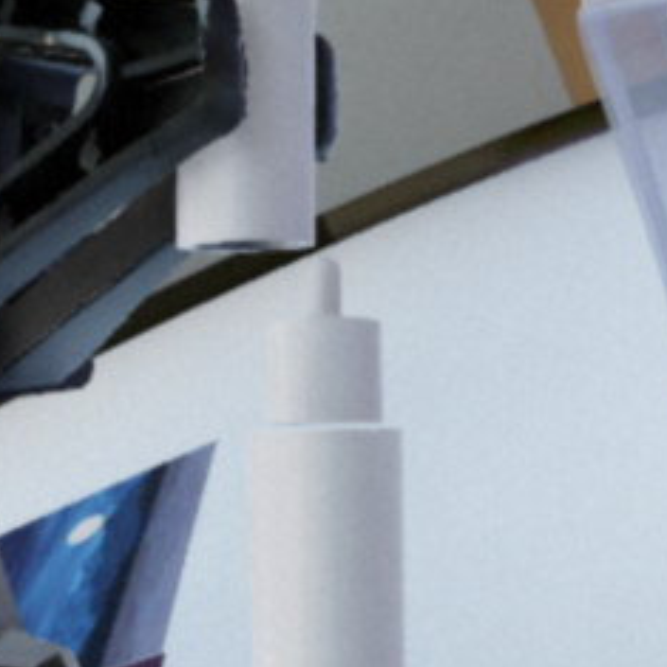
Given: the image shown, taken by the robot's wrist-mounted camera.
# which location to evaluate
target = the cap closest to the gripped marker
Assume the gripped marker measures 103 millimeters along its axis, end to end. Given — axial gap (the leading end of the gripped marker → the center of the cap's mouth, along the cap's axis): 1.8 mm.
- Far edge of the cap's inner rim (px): (248, 250)
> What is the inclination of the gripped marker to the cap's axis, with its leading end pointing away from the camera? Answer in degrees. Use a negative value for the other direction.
8
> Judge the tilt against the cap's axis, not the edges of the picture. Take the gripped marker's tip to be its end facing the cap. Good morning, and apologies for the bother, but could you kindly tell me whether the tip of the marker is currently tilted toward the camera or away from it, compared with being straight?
Away
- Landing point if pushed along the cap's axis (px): (324, 236)
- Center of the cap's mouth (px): (246, 246)
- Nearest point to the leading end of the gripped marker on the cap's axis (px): (246, 264)
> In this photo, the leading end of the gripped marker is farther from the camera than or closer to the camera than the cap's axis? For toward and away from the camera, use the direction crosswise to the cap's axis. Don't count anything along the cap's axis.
Closer
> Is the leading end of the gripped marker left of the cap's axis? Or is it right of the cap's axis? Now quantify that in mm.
7 mm right
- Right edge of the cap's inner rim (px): (301, 245)
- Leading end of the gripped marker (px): (324, 255)
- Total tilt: 8°
